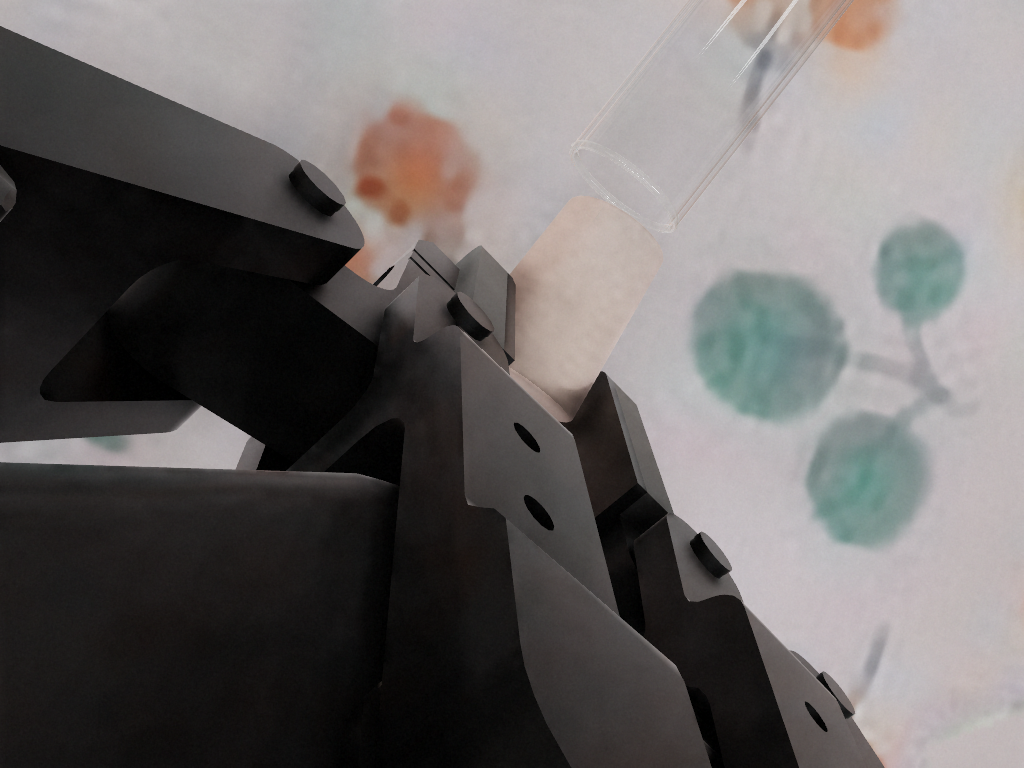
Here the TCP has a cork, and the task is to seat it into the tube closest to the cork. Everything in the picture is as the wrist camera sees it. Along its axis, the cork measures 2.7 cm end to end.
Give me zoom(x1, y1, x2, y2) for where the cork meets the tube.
zoom(410, 60, 730, 380)
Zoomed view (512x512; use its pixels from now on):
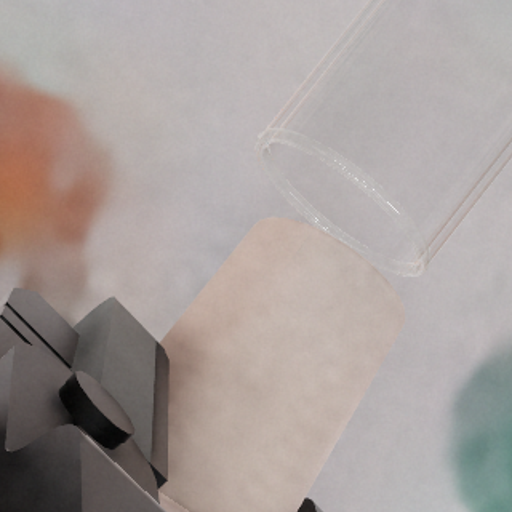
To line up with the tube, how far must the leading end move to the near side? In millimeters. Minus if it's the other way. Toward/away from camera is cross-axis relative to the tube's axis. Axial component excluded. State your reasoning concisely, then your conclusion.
Leading end at [331, 271], tube at [338, 209]
Gap along the axis ≈ 6.1 mm
Pushed straight in, it lands at [372, 219]
Its miss has a component of 14.0 px to the near side
Scale that way ≈ 3.24 px/mm
Offset = 14.0 / 3.24 = 4.3 mm
So: -4.3
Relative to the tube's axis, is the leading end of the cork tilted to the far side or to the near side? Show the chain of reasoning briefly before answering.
Leading end at [331, 271]
20 mm back along its center line: [207, 453]
If it were straight, that would be at [192, 448]
The difference has a component of 2.6 px to the near side
At about 1.26 px/mm, that's 2.6 / 1.26 = 2.1 mm
Its rear end leans asin(2.1 / 20) = 6° that way, so its leading end points to the far side
So: far side
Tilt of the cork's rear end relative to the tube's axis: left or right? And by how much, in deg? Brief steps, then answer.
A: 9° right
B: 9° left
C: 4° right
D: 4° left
Leading end at [331, 271]
20 mm back along its center line: [207, 453]
If it were straight, that would be at [192, 448]
The difference has a component of 14.6 px right
At about 11.45 px/mm, that's 14.6 / 11.45 = 1.3 mm
Its rear end leans asin(1.3 / 20) = 4° that way, so its leading end points left
So: C
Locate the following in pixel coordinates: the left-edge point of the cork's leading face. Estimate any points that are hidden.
[257, 219]
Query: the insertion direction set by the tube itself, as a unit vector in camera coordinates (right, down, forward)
[0.62, -0.78, 0.06]
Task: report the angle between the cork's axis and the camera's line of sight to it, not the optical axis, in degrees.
70°
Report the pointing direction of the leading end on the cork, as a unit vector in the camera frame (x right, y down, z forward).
[0.56, -0.81, 0.16]
